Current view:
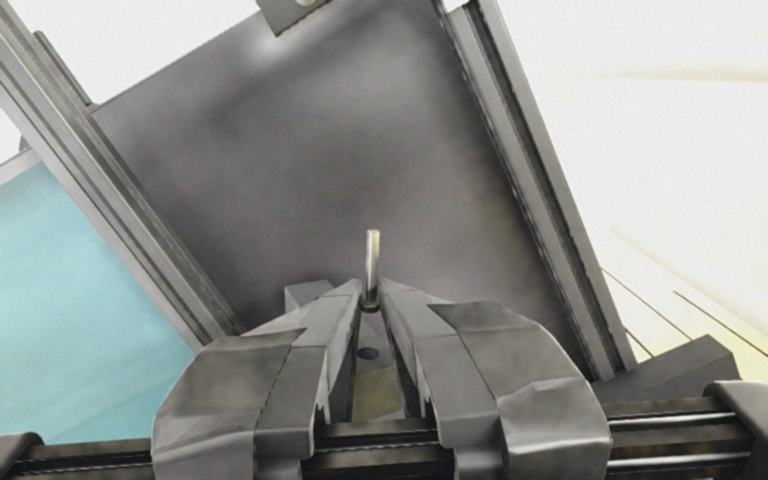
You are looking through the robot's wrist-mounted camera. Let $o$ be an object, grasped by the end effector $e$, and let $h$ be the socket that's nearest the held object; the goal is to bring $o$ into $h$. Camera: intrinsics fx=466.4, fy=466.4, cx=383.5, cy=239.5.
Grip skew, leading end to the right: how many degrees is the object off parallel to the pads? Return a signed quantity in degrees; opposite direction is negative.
-5
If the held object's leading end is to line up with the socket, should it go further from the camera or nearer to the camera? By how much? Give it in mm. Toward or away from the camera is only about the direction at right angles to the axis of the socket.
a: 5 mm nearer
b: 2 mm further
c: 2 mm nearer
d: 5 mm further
d
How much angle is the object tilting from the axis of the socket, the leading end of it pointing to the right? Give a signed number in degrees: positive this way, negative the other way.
0
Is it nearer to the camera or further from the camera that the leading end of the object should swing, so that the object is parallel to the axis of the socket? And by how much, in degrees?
1° further
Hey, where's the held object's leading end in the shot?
[370, 309]
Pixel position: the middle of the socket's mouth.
[368, 353]
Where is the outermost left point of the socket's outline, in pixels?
[356, 353]
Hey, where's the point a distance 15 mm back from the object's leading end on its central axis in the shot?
[371, 269]
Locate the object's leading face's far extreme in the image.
[370, 305]
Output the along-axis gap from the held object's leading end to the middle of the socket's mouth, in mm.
21
